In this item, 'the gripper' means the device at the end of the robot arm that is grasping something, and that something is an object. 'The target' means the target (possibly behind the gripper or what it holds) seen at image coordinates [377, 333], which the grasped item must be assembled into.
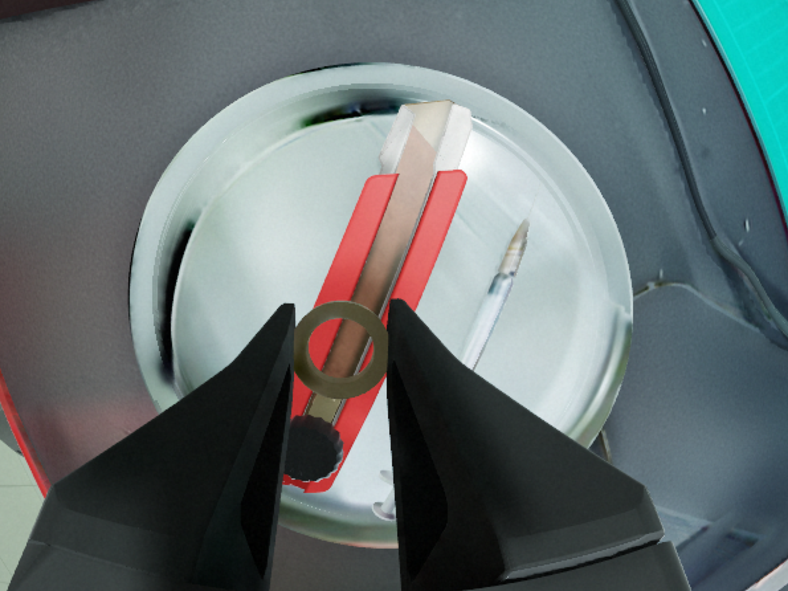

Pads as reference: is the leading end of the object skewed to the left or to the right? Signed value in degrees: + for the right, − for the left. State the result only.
2
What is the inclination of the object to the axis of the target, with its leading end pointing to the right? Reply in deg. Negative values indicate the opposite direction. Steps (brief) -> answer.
Leading end at (341, 347)
10 mm back along its center line: (339, 353)
If it were straight, that would be at (336, 358)
The difference has a component of 3.3 px to the right
At about 4.36 px/mm, that's 3.3 / 4.36 = 0.8 mm
Its tail end leans asin(0.8 / 10) = 5° that way, so its leading end points to the left
Answer: -5
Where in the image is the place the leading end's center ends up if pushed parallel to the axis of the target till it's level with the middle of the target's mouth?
(347, 330)
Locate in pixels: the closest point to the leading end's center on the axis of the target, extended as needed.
(375, 350)
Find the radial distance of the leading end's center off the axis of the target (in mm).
8.7
